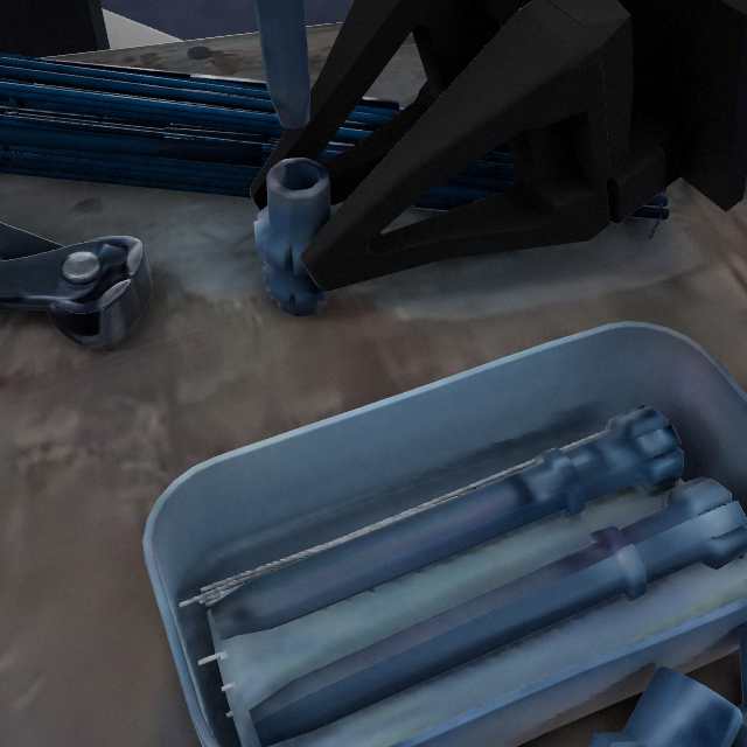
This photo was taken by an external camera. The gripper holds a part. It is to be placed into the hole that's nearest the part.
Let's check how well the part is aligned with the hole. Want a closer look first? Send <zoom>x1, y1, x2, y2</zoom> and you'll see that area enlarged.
<zoom>130, 0, 420, 290</zoom>
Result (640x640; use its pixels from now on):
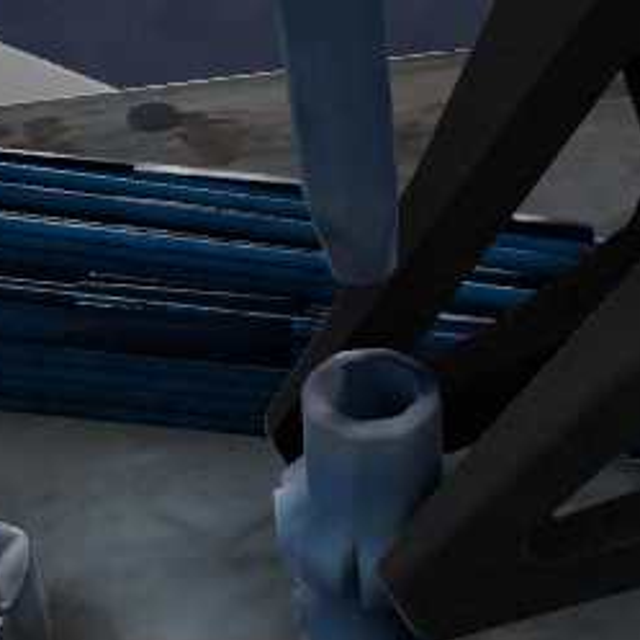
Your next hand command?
Tilt the part's back end 3.9° to the right, pivoting on its bottom. Then push it straight in.
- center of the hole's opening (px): (371, 389)
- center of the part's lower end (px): (363, 265)
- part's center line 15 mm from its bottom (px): (348, 130)
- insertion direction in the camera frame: [-0.05, 0.63, 0.78]
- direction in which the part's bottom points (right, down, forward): [0.02, 0.62, 0.78]
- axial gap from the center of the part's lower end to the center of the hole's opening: 15.5 mm
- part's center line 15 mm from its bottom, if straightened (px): (359, 129)
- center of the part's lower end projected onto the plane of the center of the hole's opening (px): (366, 389)
